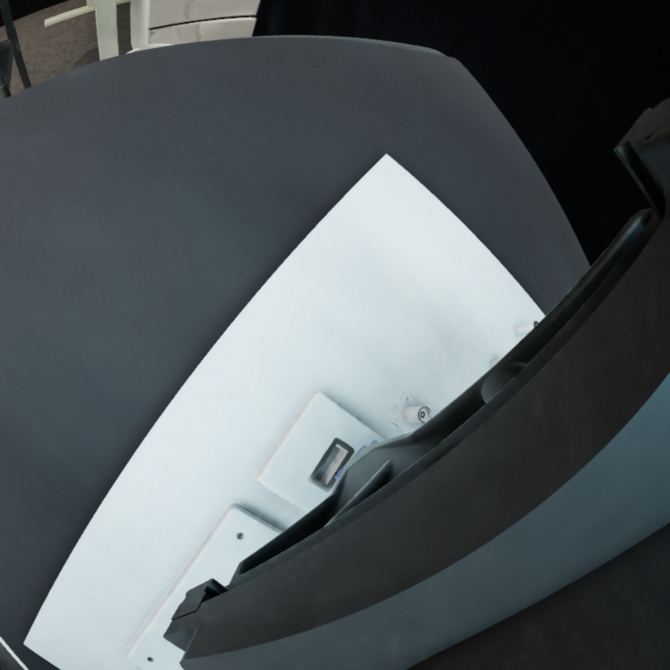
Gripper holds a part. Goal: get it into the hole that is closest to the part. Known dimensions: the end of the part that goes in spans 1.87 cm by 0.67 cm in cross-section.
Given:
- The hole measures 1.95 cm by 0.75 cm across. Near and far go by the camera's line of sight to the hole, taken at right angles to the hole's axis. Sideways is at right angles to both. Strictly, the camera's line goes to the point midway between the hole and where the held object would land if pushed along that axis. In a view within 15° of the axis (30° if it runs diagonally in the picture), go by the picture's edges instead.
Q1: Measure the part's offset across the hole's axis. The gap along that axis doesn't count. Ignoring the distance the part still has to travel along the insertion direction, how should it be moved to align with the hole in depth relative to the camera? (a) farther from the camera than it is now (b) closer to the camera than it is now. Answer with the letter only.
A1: b
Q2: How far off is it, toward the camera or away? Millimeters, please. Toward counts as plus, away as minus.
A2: -2 mm
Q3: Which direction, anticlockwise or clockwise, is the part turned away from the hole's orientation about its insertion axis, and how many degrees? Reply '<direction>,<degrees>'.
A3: clockwise,13.8
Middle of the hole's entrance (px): (332, 464)
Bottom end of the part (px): (353, 466)
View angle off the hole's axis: 22.9°
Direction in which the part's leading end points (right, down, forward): [-0.36, 0.30, 0.88]
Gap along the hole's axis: 17 mm
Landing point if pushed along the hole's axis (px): (338, 460)
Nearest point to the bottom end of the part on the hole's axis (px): (346, 471)
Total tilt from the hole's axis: 6.2°
